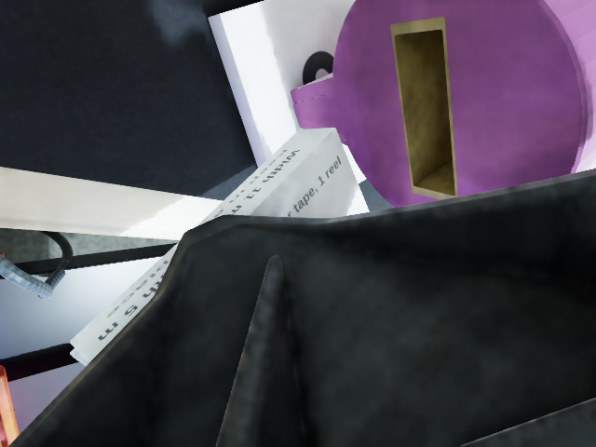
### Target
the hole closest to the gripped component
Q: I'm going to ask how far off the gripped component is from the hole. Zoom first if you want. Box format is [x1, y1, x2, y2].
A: [180, 0, 510, 330]
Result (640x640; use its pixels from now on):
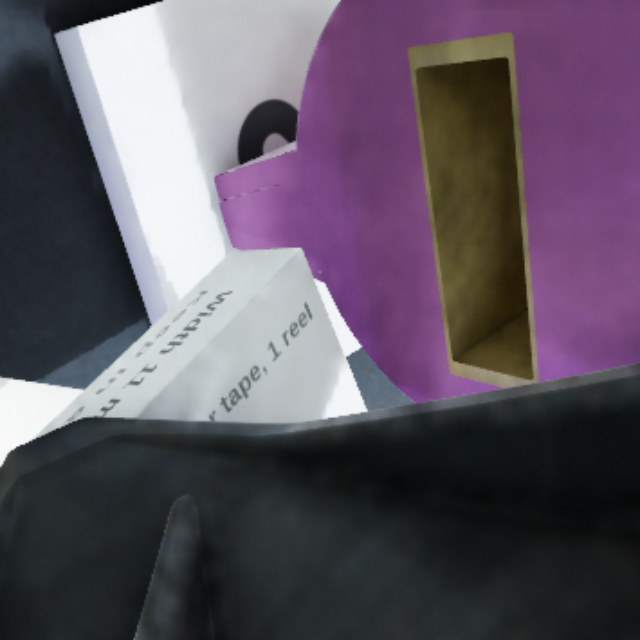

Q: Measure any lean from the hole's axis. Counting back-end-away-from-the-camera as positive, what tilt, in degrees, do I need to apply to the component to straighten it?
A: 7 degrees

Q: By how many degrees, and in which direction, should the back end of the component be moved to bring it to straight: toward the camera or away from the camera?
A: 7°, away from the camera

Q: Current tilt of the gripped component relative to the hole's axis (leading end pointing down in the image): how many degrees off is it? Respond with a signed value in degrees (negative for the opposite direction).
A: -15

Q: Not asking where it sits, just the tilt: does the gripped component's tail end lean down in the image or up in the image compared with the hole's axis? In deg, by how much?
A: down, 15 deg

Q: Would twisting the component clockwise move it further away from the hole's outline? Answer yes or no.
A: No

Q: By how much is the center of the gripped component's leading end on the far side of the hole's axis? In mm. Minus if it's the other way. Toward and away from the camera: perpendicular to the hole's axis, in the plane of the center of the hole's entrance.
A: 27.4

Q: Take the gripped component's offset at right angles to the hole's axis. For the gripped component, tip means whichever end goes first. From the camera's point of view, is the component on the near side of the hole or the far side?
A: The far side.

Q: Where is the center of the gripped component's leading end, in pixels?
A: (316, 366)

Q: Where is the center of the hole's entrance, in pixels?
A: (477, 232)

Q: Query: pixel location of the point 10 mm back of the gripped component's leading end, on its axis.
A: (287, 402)

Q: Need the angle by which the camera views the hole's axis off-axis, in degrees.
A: 42 deg

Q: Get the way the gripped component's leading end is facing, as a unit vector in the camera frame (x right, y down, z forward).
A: [0.57, -0.66, 0.49]

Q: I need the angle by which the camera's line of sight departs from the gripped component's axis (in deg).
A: 52 deg

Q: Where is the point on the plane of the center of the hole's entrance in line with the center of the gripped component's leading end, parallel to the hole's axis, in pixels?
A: (393, 318)

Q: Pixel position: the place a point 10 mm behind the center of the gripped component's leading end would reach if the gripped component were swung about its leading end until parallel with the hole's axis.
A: (275, 392)

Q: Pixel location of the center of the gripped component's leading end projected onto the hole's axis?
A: (389, 284)
